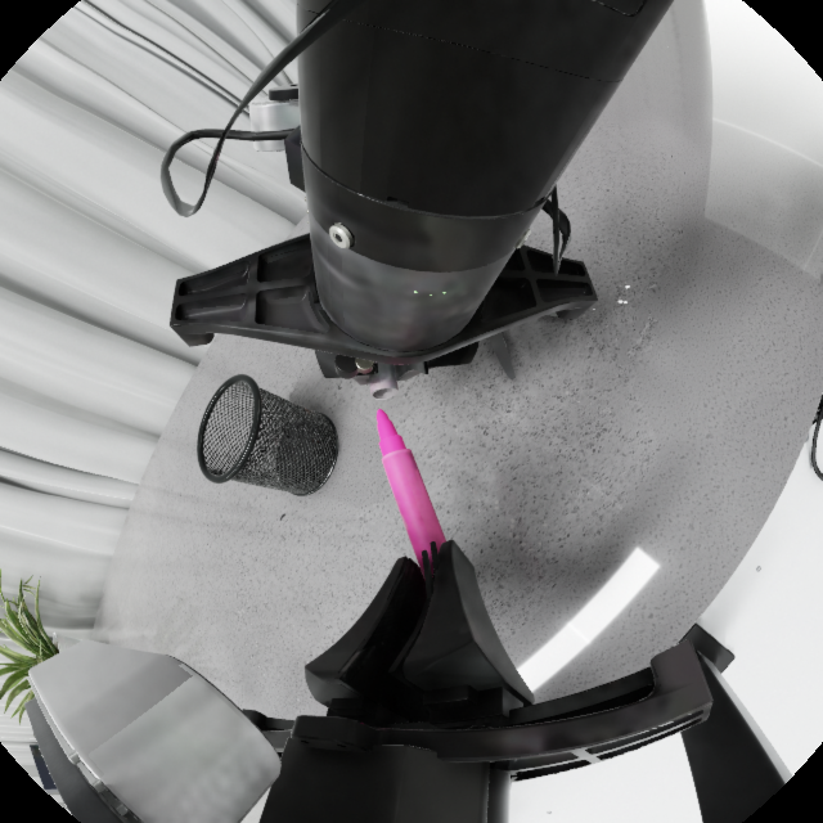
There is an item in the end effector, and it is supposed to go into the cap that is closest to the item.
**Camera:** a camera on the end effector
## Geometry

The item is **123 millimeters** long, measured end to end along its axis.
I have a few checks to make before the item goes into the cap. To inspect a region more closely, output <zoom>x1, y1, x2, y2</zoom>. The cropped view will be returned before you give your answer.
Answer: <zoom>310, 330, 440, 460</zoom>
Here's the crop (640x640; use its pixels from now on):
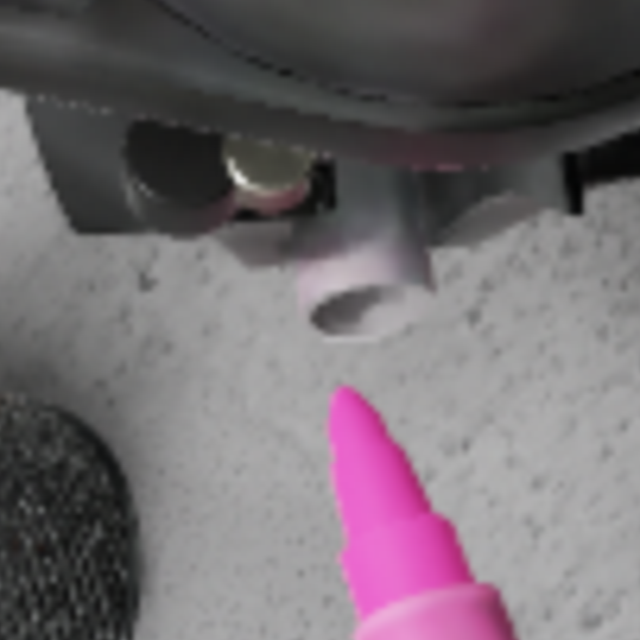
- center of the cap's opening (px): (367, 312)
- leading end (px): (341, 388)
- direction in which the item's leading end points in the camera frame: [-0.34, -0.87, 0.37]
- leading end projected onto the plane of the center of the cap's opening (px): (325, 270)
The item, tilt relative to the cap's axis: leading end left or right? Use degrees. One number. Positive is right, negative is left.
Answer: -11
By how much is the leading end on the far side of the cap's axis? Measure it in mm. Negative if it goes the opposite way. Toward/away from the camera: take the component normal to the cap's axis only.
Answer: -12
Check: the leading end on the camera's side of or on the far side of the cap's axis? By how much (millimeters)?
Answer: camera's side, 12 mm
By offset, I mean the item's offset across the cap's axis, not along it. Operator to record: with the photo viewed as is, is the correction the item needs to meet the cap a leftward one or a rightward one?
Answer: Rightward
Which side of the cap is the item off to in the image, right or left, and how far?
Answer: Left, 4 mm
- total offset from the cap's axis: 12 mm
